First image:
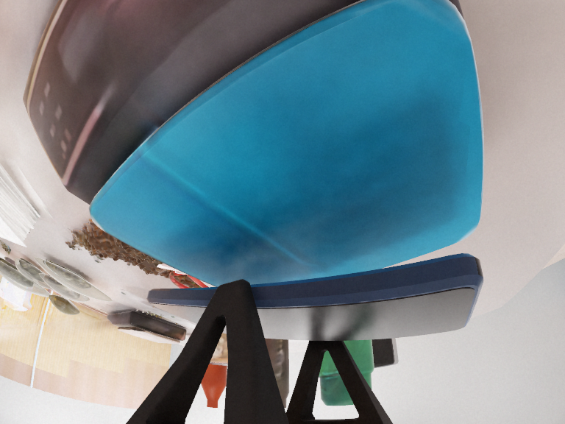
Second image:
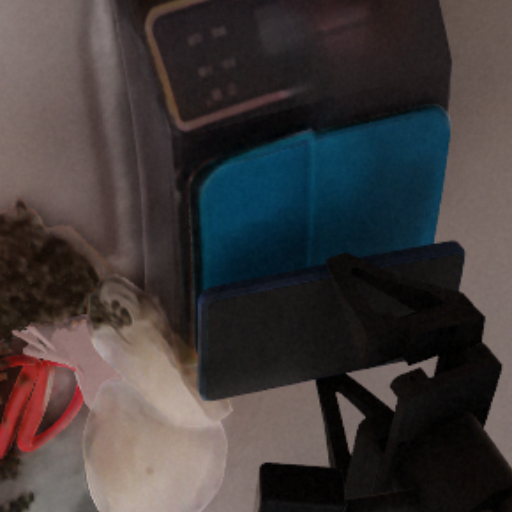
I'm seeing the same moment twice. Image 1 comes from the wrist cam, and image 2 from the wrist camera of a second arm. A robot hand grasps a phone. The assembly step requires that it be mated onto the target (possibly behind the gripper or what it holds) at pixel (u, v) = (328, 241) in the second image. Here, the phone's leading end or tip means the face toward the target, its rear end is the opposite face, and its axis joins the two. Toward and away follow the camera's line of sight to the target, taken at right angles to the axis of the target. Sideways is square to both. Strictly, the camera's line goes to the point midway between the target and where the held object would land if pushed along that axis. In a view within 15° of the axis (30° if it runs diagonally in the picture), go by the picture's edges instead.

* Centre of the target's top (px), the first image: [292, 231]
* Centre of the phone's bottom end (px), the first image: [289, 310]
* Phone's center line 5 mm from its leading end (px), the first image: [288, 320]
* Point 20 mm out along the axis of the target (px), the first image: [292, 271]
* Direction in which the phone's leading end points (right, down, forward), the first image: [0.14, -0.80, 0.58]
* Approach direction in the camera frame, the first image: [0.00, -0.79, 0.61]
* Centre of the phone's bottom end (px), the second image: [330, 315]
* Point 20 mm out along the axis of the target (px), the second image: [348, 265]
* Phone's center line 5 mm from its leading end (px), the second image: [334, 321]
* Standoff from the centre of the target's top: 29 mm
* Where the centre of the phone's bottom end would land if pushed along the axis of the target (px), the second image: [303, 279]
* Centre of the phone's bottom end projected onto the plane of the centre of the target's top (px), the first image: [289, 258]
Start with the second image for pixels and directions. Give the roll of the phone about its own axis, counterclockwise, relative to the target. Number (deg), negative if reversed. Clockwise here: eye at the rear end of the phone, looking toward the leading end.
0
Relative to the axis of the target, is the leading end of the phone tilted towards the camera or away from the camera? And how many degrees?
Away, 7°
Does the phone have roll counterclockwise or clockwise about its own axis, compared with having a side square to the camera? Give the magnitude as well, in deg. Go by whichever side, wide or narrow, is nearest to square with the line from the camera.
Clockwise, 31°
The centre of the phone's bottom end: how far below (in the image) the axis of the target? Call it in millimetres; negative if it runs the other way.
26
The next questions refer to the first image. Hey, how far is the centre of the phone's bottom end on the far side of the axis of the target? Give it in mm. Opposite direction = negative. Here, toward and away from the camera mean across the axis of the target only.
27
